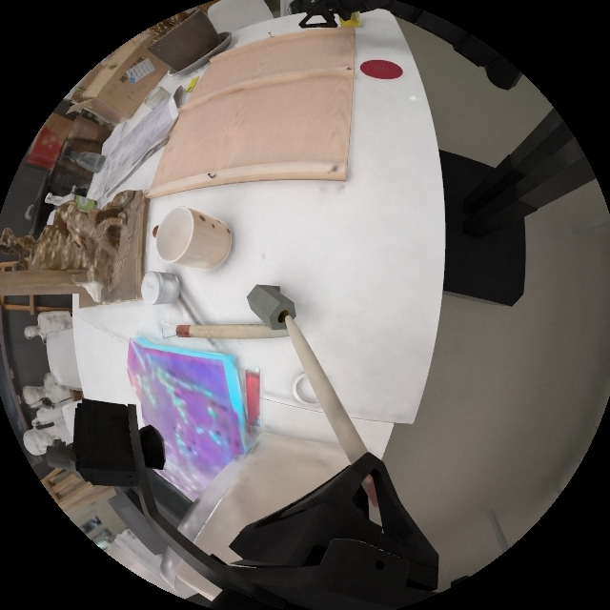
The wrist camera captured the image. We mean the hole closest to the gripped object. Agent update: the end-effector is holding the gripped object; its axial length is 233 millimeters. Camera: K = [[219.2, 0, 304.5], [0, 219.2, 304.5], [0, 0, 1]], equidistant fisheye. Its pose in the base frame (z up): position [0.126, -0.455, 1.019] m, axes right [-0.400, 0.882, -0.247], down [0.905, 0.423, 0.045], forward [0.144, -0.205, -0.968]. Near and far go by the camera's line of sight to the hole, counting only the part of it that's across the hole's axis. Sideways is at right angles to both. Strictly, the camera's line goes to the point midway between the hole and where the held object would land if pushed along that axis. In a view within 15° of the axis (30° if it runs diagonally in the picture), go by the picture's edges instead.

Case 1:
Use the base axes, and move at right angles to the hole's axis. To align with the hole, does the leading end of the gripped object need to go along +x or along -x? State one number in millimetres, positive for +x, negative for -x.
2
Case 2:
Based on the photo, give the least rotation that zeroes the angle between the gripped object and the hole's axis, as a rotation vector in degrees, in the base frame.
[-15, -5, 10]
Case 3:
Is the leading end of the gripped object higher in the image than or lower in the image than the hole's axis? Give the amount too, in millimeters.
Higher, 2 mm
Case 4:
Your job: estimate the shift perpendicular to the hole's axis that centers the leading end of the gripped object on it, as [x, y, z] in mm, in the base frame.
[2.4, 0.0, -0.2]
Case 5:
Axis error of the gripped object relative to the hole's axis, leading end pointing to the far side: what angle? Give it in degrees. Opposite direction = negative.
10
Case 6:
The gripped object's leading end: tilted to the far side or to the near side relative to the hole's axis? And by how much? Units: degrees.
Far side, 10°
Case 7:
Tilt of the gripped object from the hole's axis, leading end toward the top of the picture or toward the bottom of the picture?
Up
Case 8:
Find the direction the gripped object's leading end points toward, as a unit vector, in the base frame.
[-0.22, -0.68, -0.70]
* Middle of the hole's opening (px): x=283, y=316
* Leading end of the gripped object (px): x=287, y=317
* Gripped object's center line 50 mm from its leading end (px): x=302, y=348
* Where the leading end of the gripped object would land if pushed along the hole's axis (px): x=284, y=314
